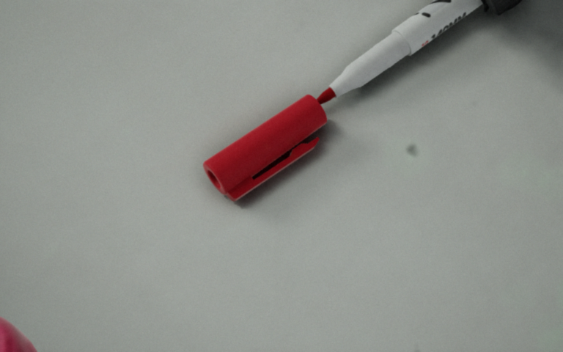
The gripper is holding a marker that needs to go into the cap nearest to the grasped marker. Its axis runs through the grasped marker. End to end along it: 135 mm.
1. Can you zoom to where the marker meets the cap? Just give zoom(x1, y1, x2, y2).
zoom(290, 50, 400, 160)
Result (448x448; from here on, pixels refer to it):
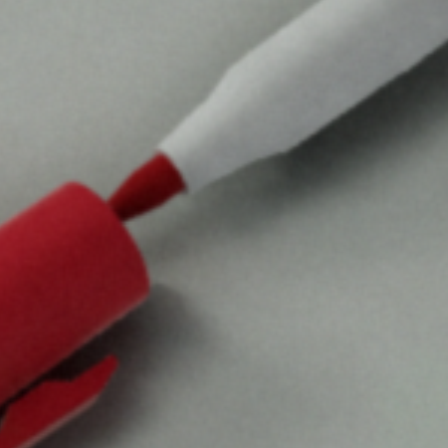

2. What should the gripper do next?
Swing the marker's tail end 2.3° farther from the camera, pivoting on its leading end. Move the marker 3 mm closer to the camera. Then guide it straight in.

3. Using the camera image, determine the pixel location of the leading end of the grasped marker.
[104, 219]

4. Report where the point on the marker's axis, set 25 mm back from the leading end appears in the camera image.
[353, 42]

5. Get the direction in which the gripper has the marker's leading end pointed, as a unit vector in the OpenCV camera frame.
[-0.79, 0.57, -0.23]

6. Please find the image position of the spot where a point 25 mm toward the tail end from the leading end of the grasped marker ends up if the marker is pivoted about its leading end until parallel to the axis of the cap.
[352, 49]

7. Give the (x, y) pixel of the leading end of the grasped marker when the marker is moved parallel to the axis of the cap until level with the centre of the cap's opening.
[88, 229]
